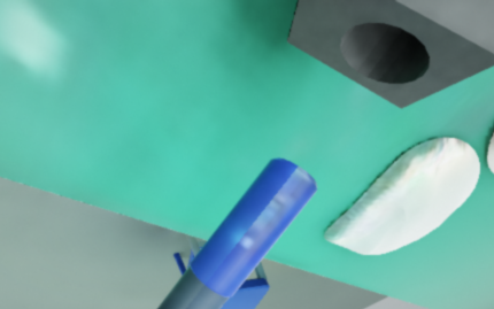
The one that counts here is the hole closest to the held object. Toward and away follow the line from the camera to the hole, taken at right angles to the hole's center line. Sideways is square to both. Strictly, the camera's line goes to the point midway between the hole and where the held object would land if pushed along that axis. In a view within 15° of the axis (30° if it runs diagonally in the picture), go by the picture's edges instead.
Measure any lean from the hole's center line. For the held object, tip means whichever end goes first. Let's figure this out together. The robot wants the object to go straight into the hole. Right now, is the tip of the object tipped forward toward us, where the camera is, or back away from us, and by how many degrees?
Back away from us, 8.2 degrees.
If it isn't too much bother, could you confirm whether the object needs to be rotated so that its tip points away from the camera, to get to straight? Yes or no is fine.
No
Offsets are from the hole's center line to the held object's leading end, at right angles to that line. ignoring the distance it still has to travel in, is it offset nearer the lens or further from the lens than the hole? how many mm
further from the lens, 4 mm
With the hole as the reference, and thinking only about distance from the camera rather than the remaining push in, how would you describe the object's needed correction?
Closer to the camera
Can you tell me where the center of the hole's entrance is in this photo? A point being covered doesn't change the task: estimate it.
(380, 56)
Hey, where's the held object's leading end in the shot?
(295, 172)
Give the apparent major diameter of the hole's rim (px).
92
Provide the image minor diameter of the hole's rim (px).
57
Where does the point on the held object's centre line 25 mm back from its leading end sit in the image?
(243, 237)
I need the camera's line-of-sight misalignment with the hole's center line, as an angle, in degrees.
61.9
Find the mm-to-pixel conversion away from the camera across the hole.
2.8
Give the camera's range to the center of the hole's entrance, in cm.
8.5 cm
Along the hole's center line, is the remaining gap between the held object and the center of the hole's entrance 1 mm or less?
no
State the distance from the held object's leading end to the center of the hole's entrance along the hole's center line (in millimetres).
32
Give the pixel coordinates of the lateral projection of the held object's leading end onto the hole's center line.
(294, 170)
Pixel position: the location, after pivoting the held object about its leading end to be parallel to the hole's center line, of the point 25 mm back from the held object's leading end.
(245, 237)
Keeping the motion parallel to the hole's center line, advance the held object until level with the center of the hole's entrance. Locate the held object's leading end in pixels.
(375, 66)
